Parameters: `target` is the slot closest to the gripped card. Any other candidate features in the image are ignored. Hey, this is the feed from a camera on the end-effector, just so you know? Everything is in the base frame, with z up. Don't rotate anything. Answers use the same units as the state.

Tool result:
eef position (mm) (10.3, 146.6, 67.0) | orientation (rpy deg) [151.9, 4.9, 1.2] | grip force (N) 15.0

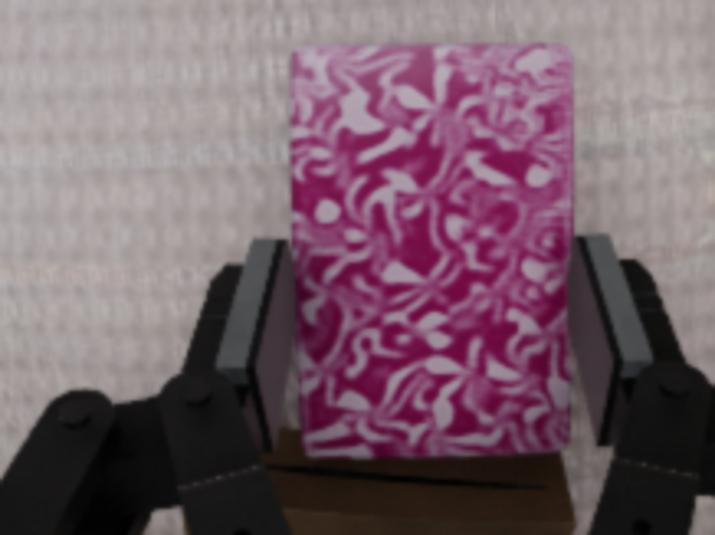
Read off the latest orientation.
[151.9, 4.9, 1.2]

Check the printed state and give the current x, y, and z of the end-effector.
(10.3, 146.6, 67.0)
